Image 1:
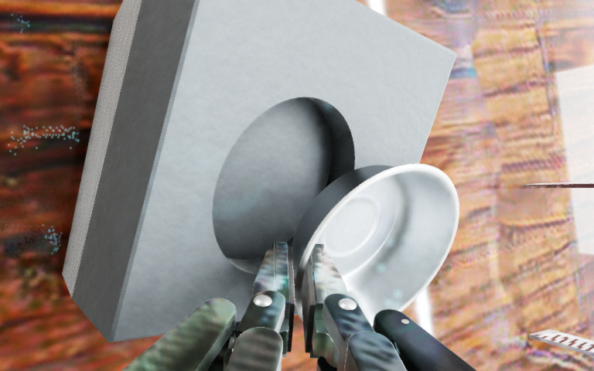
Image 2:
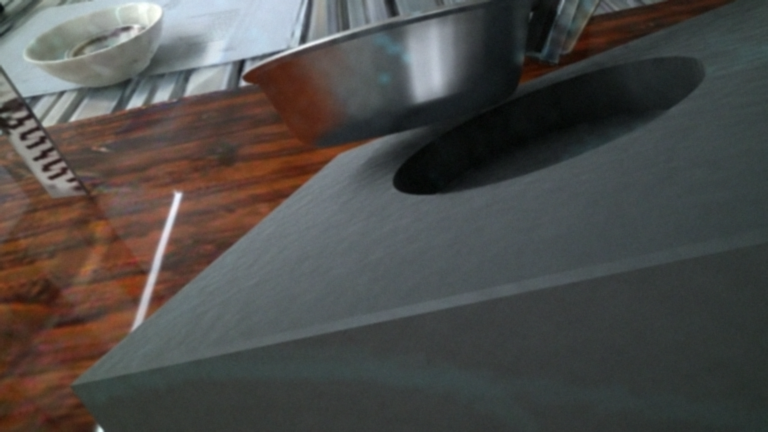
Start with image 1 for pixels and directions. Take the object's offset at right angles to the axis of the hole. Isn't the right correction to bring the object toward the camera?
Yes

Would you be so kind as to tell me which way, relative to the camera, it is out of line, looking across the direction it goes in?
Away from the camera

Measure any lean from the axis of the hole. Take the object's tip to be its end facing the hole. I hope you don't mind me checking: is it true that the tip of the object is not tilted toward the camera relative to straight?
Yes

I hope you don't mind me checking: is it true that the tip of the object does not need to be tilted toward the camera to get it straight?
No

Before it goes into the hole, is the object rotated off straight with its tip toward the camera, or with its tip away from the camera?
It's rotated with its tip away from the camera.

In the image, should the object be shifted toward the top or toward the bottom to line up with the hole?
Toward the top

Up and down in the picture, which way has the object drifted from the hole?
Down

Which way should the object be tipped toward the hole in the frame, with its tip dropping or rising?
dropping

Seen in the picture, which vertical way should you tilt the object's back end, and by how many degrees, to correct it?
Up, 11°

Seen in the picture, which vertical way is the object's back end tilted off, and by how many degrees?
Down, 11°
